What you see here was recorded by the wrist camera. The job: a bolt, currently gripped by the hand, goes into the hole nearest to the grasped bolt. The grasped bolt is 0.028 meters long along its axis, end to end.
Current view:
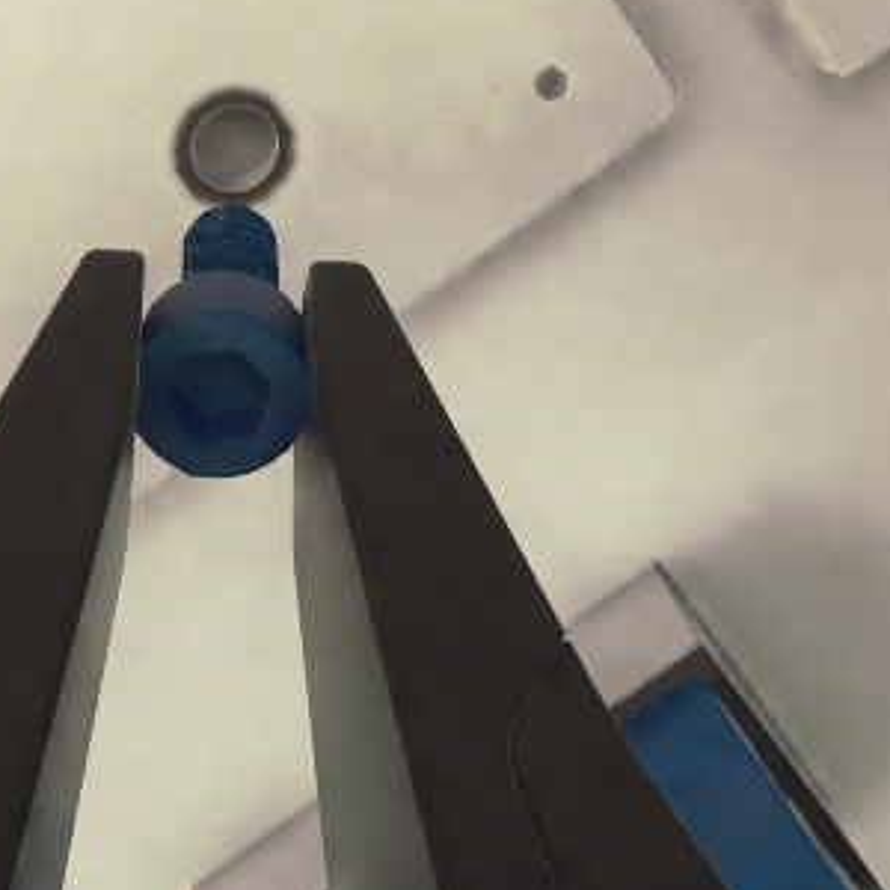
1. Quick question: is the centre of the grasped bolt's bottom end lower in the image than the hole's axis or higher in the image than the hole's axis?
lower

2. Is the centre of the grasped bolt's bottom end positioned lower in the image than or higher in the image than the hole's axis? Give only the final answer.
lower

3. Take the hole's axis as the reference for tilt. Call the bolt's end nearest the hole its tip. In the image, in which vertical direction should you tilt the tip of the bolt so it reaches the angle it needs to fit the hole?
Down

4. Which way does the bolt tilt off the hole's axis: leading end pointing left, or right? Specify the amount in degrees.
1 deg right
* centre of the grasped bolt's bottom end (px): [230, 246]

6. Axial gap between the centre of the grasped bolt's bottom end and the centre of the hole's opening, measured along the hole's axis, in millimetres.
Hard to tell from nearly end-on: probably 15 to 33 mm. A side view would help.
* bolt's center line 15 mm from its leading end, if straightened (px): [229, 292]
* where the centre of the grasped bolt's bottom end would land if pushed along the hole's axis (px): [232, 177]
